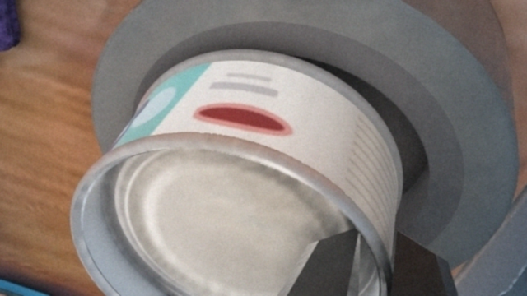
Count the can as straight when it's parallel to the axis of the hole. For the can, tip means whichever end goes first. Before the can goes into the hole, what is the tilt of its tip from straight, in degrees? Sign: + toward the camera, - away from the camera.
-4°
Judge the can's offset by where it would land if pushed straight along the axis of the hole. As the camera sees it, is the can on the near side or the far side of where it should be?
the near side
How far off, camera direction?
2 mm too close to the camera.
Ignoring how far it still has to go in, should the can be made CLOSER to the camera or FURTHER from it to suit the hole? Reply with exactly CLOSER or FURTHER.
FURTHER
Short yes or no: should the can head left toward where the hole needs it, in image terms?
No
